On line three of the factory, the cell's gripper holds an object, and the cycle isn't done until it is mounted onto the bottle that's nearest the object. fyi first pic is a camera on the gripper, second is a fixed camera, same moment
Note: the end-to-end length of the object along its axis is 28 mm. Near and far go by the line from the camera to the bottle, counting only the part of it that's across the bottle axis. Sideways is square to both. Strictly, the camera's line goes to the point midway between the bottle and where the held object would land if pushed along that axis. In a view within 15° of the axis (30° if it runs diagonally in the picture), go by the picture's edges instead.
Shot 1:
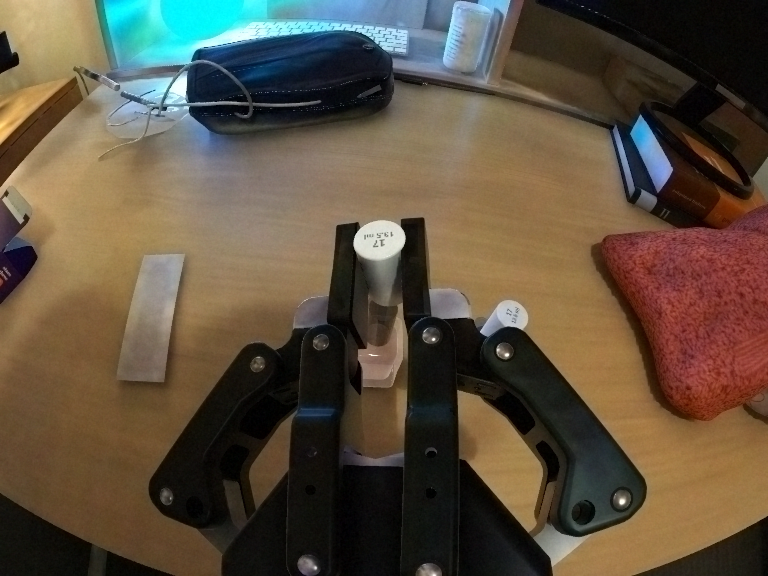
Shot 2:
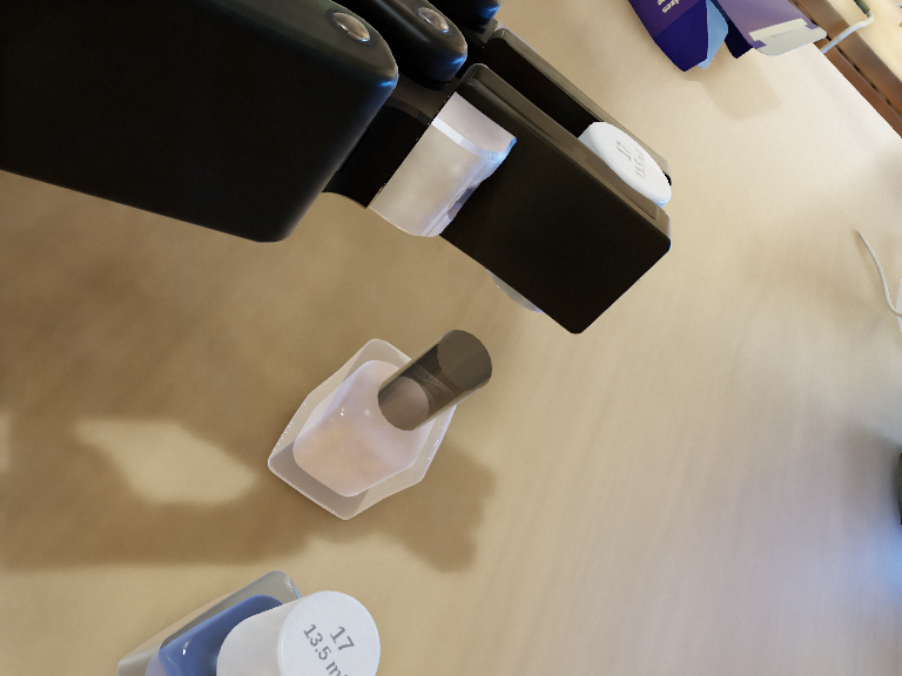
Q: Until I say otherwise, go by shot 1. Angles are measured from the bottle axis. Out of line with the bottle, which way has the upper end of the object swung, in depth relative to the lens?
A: Toward the lens
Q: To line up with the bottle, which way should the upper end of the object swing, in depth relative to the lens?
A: Away from the lens
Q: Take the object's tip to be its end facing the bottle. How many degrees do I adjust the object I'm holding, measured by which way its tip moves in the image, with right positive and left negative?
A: -14°
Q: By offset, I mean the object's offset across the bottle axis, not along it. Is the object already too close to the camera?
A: Yes
